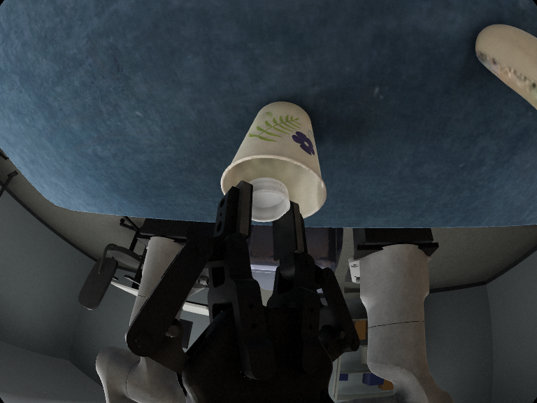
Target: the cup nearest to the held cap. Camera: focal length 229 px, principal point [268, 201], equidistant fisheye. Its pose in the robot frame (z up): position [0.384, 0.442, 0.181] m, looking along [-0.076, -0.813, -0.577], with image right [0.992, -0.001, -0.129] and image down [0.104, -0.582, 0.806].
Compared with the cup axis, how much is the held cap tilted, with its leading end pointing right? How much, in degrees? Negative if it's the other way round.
-10
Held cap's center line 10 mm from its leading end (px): [265, 203]
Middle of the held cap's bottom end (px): [264, 192]
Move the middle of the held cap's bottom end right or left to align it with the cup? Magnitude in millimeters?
Right, 6.0 mm
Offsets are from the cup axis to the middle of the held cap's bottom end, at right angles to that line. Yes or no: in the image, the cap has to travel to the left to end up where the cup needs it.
No
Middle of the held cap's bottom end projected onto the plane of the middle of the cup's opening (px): [264, 188]
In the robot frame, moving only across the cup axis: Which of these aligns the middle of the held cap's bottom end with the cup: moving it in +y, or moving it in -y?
-y
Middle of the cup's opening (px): [272, 194]
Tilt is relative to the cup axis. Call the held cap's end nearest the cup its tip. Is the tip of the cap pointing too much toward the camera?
No
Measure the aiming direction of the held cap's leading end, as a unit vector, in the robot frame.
[-0.19, -0.07, -0.98]
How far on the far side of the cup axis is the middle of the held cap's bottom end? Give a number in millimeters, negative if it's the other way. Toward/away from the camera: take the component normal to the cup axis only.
-4.9
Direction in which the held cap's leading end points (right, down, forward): [-0.06, -0.77, 0.64]
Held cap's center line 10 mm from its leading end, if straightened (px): [262, 204]
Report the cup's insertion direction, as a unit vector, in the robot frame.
[0.00, 0.00, -1.00]
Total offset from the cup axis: 7.7 mm
